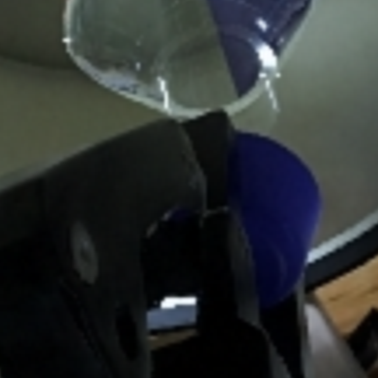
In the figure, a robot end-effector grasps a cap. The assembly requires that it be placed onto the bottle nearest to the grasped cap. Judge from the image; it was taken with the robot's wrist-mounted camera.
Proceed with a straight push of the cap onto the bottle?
No. Swing the cap's rear end 24° to the right and 6° away from the viewer, pivoting on its leading end. Then slide it straight on.
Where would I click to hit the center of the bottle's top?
(223,115)
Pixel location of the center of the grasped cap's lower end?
(245,191)
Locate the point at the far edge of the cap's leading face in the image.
(259,249)
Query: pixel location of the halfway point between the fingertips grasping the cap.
(218,206)
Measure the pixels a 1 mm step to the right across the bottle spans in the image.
4.3
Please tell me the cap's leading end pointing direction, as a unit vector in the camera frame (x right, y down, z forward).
[0.27, -0.45, 0.85]
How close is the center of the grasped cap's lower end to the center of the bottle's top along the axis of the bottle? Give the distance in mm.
25.7 mm
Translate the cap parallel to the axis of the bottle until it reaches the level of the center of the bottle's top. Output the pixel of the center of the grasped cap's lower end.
(224,116)
